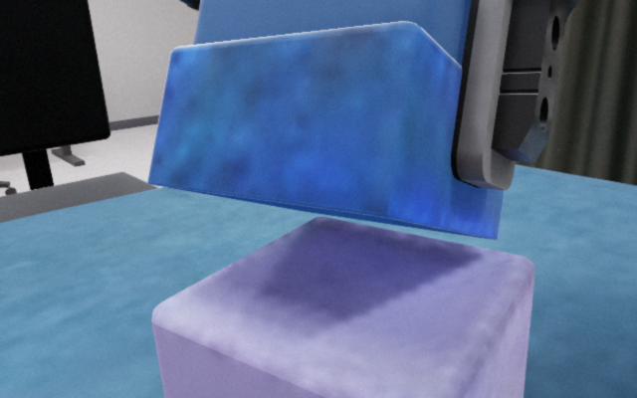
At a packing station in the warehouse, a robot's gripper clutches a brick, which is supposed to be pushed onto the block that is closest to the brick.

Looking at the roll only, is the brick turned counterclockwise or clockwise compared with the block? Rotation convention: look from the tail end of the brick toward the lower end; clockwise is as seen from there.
Clockwise
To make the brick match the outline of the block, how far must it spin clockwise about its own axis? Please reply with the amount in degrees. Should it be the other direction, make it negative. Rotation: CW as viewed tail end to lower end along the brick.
-2
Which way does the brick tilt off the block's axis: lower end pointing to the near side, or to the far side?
Near side
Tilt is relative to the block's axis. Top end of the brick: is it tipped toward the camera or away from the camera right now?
away
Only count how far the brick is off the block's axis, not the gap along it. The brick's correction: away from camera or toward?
Toward the camera.
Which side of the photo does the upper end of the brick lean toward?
The right.
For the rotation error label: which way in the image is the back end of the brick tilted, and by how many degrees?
Right, 11°
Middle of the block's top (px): (353,278)
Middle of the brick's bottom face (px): (331,213)
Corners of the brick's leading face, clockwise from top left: (140,182), (386,217), (501,241), (305,211)
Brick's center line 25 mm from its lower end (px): (347,113)
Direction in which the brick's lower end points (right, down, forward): [-0.16, 0.99, -0.04]
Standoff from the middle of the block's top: 15.3 mm
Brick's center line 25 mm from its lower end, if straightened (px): (327,110)
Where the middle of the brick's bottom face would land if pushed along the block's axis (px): (333,270)
